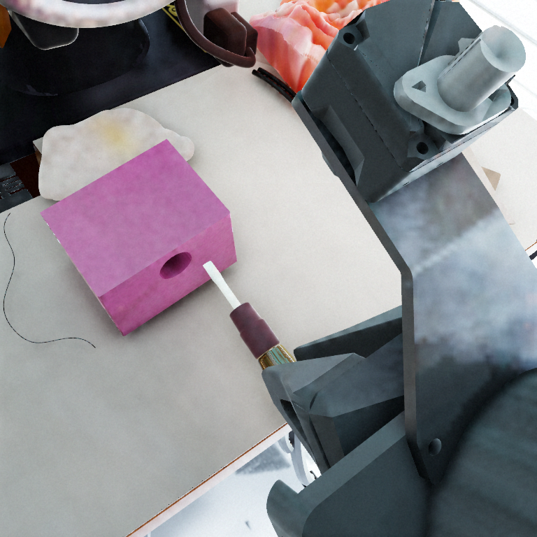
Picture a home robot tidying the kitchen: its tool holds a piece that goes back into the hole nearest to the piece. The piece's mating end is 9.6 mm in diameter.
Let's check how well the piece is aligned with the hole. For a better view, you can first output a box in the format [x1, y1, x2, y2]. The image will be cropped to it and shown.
[120, 190, 270, 340]
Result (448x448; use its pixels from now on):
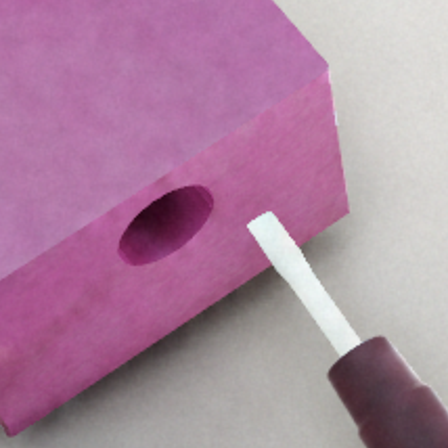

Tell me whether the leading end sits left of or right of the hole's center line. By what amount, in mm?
10.0 mm right

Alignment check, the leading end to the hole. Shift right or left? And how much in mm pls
10.0 mm left

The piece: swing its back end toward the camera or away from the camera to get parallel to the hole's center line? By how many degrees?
9° toward

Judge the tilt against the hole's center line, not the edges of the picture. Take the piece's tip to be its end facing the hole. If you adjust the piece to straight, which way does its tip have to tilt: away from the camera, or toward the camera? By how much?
Away from the camera, 9 degrees

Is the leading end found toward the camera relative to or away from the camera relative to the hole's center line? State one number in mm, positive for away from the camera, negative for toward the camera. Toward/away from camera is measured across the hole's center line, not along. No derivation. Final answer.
-2.2

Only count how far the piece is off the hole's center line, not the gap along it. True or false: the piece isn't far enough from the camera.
True

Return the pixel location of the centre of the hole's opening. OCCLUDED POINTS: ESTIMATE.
(166, 225)

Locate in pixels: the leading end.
(258, 218)

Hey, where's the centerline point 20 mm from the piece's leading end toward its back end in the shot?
(345, 341)

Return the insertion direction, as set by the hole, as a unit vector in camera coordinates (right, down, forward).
[-0.60, -0.70, 0.38]

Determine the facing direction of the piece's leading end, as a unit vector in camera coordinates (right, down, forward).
[-0.57, -0.79, 0.23]

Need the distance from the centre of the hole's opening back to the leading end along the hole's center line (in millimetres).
8.6

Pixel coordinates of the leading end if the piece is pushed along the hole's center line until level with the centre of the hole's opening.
(222, 172)

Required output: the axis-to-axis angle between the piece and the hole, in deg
10
